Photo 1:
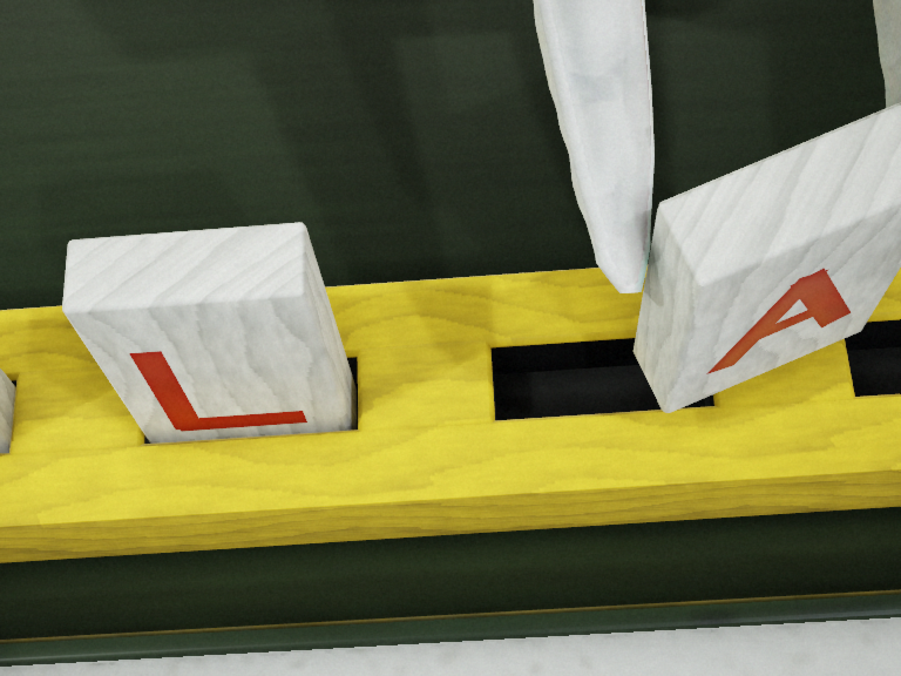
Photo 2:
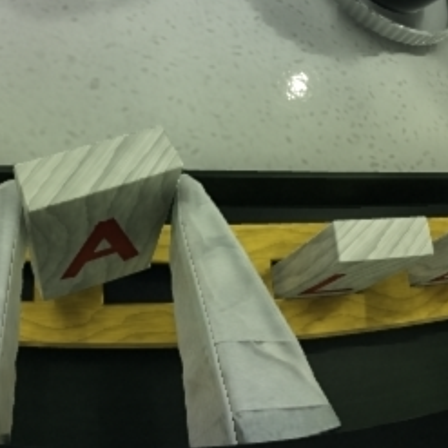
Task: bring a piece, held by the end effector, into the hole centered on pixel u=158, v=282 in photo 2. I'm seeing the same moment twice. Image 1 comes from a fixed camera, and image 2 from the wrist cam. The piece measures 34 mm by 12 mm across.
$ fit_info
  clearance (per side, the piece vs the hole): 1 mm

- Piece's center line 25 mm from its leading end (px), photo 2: [94, 231]

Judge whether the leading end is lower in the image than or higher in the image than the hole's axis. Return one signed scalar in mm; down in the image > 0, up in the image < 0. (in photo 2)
-2.2

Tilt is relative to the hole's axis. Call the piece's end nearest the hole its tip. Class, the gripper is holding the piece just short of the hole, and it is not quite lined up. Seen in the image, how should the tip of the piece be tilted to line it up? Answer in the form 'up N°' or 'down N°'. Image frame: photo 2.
up 8.2°

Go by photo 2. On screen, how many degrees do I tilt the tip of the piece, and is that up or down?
8.2°, up
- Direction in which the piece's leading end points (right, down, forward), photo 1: [0.07, 0.32, 0.95]
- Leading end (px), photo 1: [747, 339]
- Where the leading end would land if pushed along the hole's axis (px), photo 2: [90, 277]
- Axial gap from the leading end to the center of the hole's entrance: 12.4 mm

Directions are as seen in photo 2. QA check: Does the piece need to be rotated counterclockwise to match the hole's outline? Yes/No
No
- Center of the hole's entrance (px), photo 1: [601, 373]
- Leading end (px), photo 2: [91, 268]
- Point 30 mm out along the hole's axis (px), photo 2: [175, 258]

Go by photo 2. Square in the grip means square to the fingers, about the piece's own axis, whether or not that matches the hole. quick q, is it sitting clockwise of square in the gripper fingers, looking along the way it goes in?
no
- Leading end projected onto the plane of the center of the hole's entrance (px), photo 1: [739, 373]
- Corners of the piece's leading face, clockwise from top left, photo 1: [630, 348], [828, 264], [864, 331], [664, 416]

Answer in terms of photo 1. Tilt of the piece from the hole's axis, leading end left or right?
Left

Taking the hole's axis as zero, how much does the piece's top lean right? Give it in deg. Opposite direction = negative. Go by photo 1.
2.0
